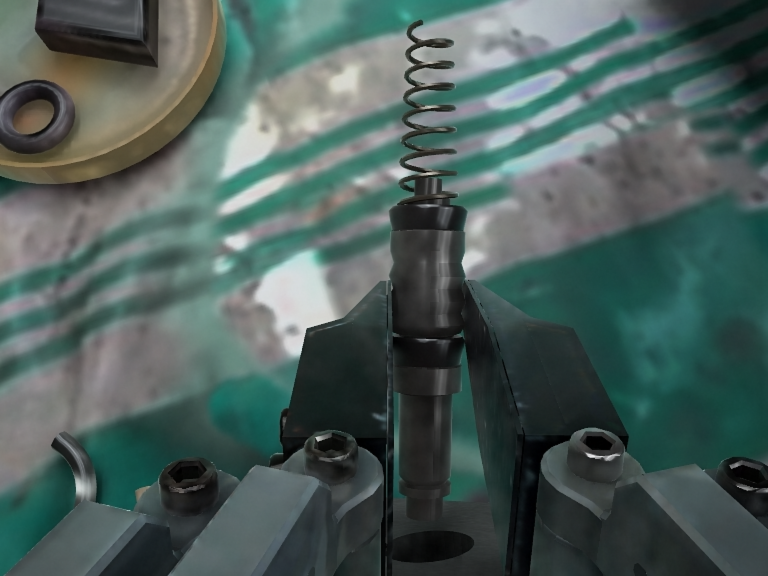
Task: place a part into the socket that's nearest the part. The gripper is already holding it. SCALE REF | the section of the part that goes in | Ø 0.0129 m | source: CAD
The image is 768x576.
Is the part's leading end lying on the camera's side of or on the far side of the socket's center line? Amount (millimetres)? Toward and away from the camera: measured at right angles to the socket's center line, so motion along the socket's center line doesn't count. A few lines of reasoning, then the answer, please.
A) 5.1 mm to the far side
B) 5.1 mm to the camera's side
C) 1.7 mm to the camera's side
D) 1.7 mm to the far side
Leading end at [424, 514], socket at [428, 545]
Gap along the axis ≈ 6.2 mm
Pushed straight in, it lands at [427, 548]
Its miss has a component of 3.2 px towards the camera
Scale that way ≈ 1.84 px/mm
Offset = 3.2 / 1.84 = 1.7 mm
=> C
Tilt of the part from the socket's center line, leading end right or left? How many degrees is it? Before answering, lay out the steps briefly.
Leading end at [424, 514]
50 mm back along its center line: [427, 240]
If it were straight, that would be at [396, 242]
The difference has a component of 31.1 px right
At about 5.49 px/mm, that's 31.1 / 5.49 = 5.7 mm
Its tail end leans asin(5.7 / 50) = 7° that way, so its leading end points left
=> left, 7 degrees
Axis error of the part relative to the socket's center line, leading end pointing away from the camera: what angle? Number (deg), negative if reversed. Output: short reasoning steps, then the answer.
If it were straight, the part would be seen about 74° from end-on
It's seen about 71° from end-on
Its tail end leans 74 - 71 = 3° towards the camera, so its leading end points away from the camera
=> +3
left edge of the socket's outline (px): [382, 549]
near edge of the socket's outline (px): [429, 562]
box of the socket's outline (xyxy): [382, 530, 474, 562]
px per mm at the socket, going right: 5.4
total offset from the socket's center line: 1.7 mm
